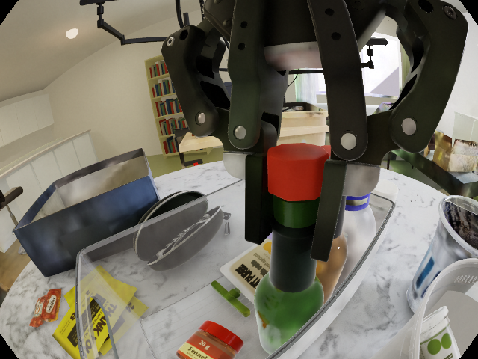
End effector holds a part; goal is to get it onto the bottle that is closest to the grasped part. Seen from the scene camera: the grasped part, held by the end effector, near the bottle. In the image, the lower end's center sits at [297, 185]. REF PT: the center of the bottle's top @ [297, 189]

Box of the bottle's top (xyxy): [273, 179, 321, 203]
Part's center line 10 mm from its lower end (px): [297, 161]
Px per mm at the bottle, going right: 2.4
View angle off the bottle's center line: 60°
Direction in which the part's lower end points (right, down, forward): [0.11, 0.90, 0.42]
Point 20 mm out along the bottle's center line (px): [297, 142]
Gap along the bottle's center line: 2.9 mm
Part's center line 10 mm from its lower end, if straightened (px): [297, 162]
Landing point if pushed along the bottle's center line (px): [297, 192]
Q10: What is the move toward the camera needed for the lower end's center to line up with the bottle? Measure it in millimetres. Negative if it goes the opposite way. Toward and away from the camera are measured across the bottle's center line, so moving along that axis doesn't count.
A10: -1.7
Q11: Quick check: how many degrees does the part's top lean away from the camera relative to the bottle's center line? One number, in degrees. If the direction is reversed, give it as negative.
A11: 1
